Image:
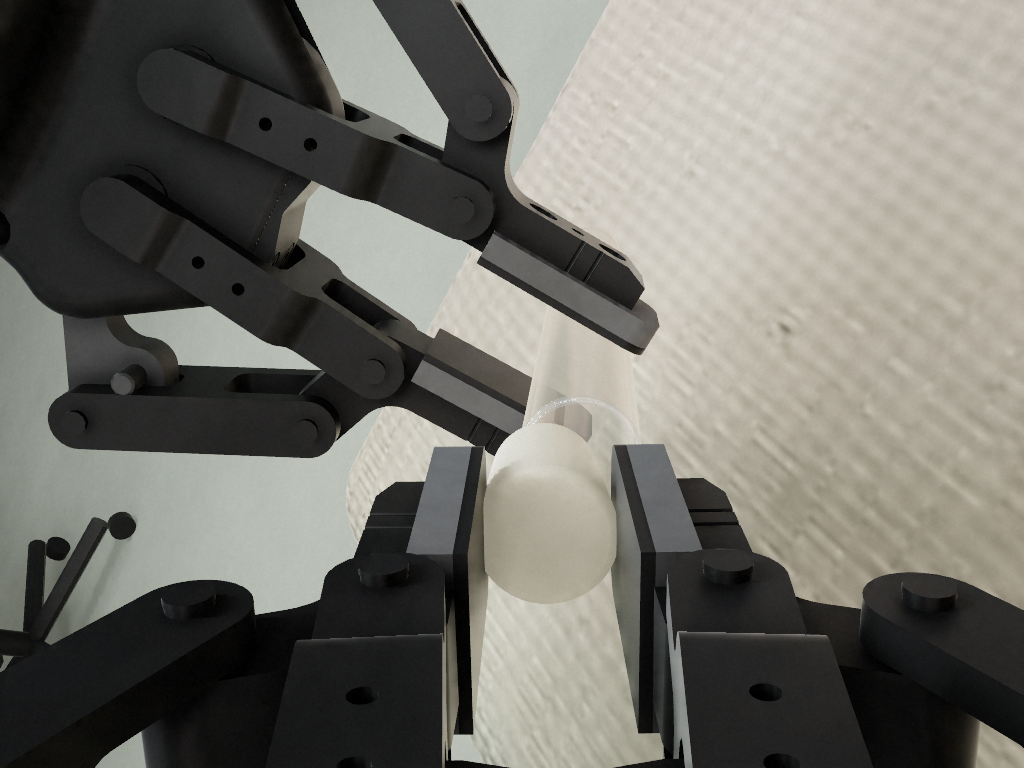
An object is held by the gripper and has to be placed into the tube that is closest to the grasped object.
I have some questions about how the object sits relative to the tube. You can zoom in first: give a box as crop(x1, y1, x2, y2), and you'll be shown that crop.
crop(360, 390, 680, 710)
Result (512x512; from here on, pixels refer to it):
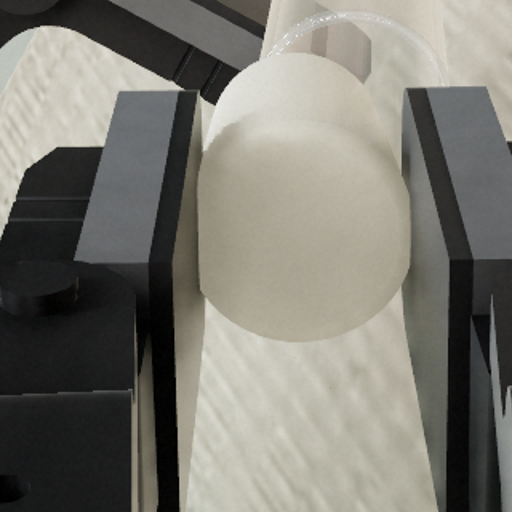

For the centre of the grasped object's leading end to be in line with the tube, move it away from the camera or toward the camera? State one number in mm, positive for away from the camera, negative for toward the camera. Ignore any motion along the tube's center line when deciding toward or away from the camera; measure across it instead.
-0.5

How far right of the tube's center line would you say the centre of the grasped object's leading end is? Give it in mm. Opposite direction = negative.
-5.3

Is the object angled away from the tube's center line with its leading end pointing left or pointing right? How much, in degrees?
Left, 3°

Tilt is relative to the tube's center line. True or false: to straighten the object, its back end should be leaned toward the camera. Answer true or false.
false

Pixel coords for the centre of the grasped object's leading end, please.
[295, 130]

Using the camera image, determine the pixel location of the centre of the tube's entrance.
[351, 107]

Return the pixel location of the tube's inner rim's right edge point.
[439, 116]

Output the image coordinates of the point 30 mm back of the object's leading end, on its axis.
[299, 237]

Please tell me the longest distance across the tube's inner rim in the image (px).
175 px

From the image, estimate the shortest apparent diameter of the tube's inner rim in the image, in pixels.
164 px

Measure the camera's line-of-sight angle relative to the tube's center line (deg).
19°

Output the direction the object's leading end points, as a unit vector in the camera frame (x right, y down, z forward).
[0.01, -0.22, 0.98]

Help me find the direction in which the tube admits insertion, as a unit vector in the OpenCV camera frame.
[0.07, -0.27, 0.96]

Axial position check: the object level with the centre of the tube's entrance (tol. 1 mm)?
No

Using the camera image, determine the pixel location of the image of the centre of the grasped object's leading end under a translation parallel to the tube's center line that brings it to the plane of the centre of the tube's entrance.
[298, 107]
